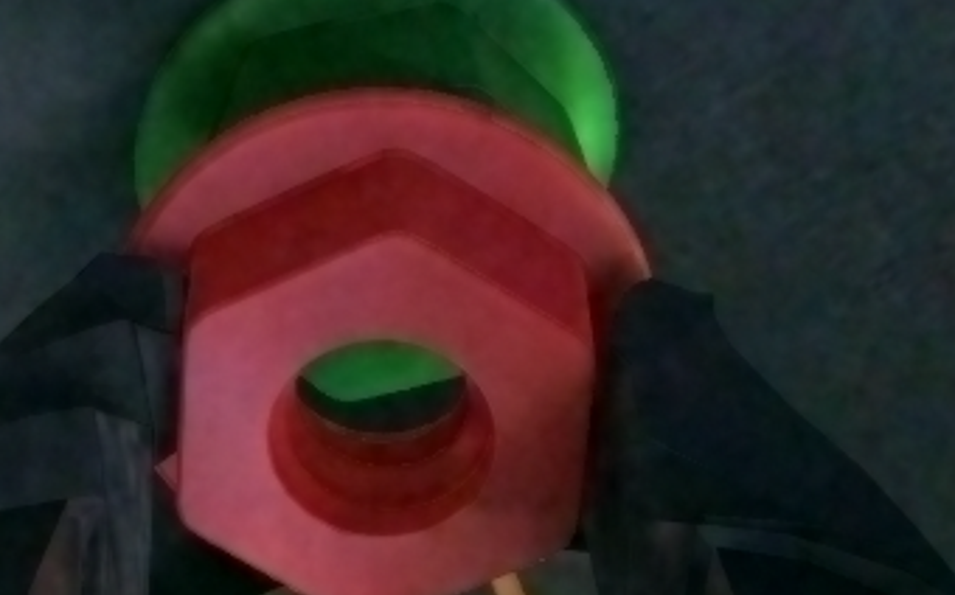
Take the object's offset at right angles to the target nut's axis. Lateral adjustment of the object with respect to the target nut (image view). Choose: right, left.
Right

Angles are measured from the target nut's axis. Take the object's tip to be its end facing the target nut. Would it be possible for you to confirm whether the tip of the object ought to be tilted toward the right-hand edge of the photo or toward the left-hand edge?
It ought to be tilted toward the left-hand edge.

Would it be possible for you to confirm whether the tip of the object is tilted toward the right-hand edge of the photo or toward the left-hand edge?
It is tilted toward the right-hand edge.

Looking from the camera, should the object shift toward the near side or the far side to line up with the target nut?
Far side

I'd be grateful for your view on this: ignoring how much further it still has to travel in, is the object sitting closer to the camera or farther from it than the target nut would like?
closer

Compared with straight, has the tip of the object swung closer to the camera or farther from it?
farther
